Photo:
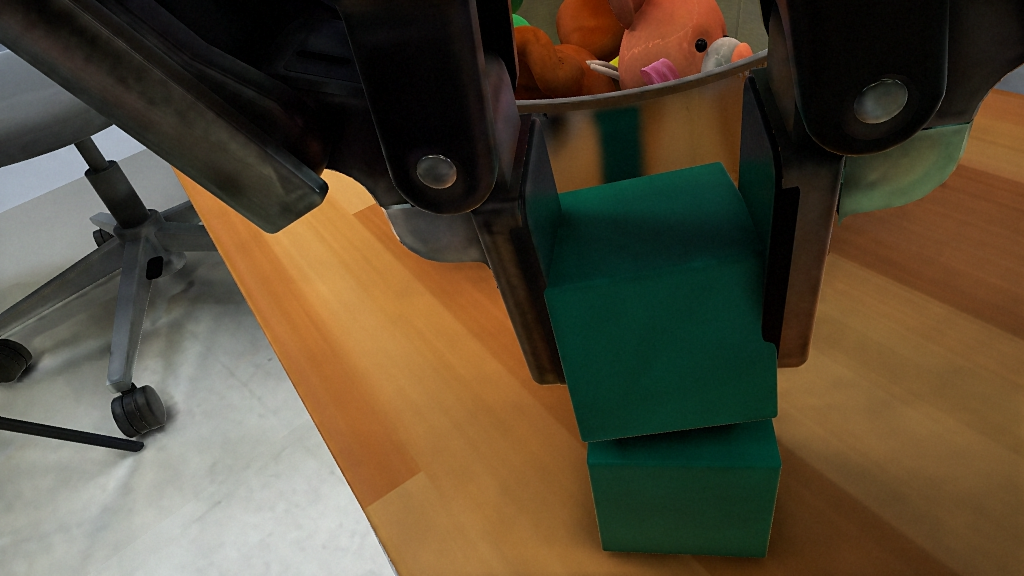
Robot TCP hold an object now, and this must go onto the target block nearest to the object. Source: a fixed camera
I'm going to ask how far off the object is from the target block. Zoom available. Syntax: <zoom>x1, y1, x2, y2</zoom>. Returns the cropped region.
<zoom>460, 90, 870, 500</zoom>
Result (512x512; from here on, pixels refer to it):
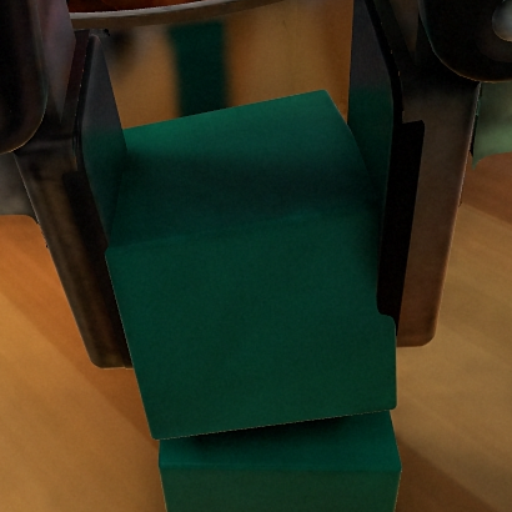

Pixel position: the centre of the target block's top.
(269, 375)

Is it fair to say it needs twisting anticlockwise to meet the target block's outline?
No

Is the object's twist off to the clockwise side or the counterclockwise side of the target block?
counterclockwise

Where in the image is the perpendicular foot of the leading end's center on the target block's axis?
(269, 356)

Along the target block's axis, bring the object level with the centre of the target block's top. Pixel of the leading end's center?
(254, 366)

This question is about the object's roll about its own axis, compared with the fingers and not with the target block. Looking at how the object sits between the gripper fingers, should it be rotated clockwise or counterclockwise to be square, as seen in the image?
Clockwise

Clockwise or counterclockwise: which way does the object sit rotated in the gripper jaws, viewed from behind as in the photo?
Counterclockwise

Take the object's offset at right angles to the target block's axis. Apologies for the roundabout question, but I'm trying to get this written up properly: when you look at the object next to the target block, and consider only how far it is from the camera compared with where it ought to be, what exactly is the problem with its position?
It's too far from the camera

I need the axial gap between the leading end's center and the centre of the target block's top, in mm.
3.9

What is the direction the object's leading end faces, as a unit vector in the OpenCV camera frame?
[0.24, 0.82, 0.52]

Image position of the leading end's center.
(253, 348)

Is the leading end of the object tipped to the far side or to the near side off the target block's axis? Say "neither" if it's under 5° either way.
Near side

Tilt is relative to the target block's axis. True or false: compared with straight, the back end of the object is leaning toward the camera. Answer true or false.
false

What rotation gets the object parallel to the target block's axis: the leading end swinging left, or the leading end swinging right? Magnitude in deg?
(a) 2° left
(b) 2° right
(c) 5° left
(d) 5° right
c

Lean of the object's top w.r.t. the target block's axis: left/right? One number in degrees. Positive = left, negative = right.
5

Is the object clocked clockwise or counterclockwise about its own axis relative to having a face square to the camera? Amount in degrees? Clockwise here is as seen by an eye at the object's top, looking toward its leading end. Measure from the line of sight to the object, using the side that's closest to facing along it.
3° counterclockwise

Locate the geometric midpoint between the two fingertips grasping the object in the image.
(250, 310)

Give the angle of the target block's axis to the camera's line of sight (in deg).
40

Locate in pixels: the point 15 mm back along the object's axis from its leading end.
(240, 258)
